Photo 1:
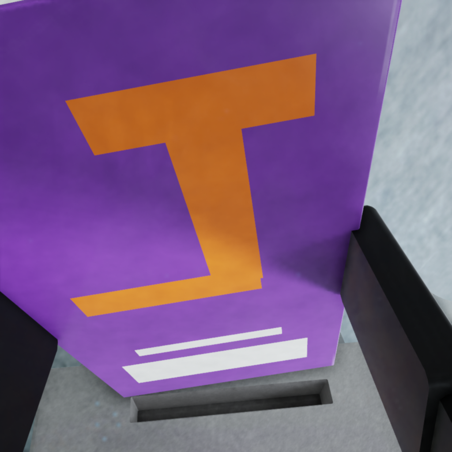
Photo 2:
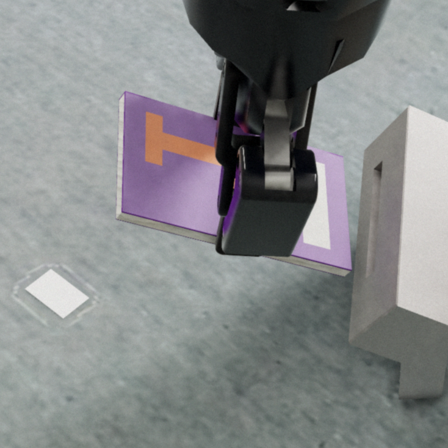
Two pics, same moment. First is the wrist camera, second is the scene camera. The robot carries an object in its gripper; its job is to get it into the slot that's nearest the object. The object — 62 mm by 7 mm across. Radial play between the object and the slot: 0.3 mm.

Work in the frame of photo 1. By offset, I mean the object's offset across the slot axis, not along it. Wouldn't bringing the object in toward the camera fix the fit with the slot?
Yes
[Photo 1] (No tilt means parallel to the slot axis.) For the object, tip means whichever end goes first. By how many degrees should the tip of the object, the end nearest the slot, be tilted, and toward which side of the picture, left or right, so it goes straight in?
8° to the left
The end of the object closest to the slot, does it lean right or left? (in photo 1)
It leans right.
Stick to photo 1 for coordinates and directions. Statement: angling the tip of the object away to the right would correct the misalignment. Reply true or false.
false
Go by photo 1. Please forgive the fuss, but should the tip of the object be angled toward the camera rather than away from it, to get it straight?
Yes
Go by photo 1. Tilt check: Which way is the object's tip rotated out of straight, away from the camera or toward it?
The tip is rotated 3° away from the camera.
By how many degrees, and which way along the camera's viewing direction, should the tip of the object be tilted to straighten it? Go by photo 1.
3° toward the camera
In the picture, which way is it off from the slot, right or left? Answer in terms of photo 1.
left
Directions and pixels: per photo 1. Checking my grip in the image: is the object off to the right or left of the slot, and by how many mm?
Left, 2.1 mm
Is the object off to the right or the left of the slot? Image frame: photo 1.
It's off to the left.
